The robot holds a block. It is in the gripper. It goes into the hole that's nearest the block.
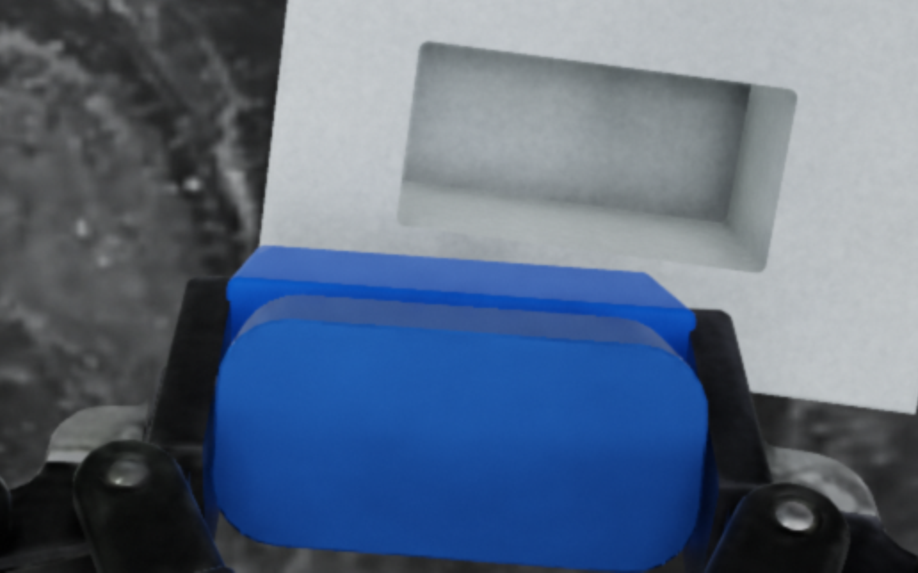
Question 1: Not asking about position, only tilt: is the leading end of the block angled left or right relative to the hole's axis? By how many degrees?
3 degrees left
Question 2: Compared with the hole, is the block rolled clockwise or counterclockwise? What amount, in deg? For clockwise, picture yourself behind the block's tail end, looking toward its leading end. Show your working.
Across its leading end, its midline runs from [249, 341] to [644, 370]
Matched to the hole, that would run from [250, 329] to [643, 382]
So it's rolled about 4° counterclockwise
Answer: 4 degrees counterclockwise
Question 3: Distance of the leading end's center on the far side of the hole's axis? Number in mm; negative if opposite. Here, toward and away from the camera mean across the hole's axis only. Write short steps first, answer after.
Leading end at [446, 355], hole at [594, 158]
Gap along the axis ≈ 24.2 mm
Pushed straight in, it lands at [445, 309]
Its miss has a component of 118.4 px away from the camera
Scale that way ≈ 5.58 px/mm
Offset = 118.4 / 5.58 = 21.2 mm
Answer: 21.2
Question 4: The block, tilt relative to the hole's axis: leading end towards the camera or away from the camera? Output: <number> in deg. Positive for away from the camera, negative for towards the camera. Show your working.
If it were straight, the block would be seen about 19° from end-on
It's seen about 11° from end-on
Its tail end leans 19 - 11 = 8° towards the camera, so its leading end points away from the camera
Answer: 8
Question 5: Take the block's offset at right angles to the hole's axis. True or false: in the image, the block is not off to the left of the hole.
False
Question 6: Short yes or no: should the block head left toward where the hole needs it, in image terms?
No
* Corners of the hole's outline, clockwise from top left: [420, 40], [799, 90], [764, 274], [395, 224]
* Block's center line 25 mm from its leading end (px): [450, 388]
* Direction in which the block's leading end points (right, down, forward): [0.03, -0.05, 1.00]
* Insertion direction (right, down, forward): [0.04, -0.20, 0.98]
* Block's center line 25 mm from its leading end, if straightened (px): [447, 414]
